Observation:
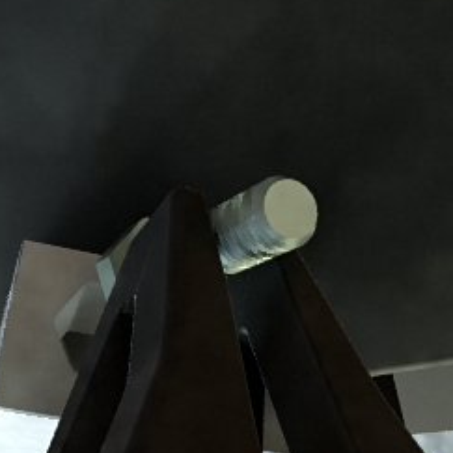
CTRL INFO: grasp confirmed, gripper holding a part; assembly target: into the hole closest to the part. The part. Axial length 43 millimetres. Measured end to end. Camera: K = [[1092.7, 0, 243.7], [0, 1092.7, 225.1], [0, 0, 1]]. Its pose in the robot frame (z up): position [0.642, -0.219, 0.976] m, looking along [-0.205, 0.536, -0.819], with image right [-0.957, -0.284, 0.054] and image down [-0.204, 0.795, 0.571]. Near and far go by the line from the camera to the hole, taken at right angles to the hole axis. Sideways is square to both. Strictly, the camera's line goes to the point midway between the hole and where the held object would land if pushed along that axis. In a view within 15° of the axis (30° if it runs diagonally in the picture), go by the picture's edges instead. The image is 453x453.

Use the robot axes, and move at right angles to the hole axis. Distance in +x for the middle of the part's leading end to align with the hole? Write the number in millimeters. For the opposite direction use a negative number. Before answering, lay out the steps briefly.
Move right ≈ -1.4 mm, along [-0.96, 0.14, 0.26]
Move away from the camera ≈ -3.9 mm, along [-0.29, -0.46, -0.84]
x: -1.4 × -0.96 + -3.9 × -0.29 = 2.5 mm
So: 2.5

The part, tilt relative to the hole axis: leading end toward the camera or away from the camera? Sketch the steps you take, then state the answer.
Leading end at (144, 279)
30 mm back along its center line: (237, 234)
If it were straight, that would be at (193, 186)
The difference has a component of 18.3 px toward the camera
At about 7.19 px/mm, that's 18.3 / 7.19 = 2.5 mm
Its tail end leans asin(2.5 / 30) = 5° that way, so its leading end points away from the camera
So: away

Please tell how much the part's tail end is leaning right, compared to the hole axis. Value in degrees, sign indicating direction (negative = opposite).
14

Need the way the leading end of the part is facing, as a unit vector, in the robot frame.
[0.21, 0.77, -0.60]

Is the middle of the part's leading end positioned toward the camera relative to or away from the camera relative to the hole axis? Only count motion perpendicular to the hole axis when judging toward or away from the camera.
away
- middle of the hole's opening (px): (108, 330)
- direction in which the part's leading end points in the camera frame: [-0.45, 0.22, 0.86]
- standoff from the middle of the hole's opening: 13.8 mm
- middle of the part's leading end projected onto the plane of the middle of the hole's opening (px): (127, 313)
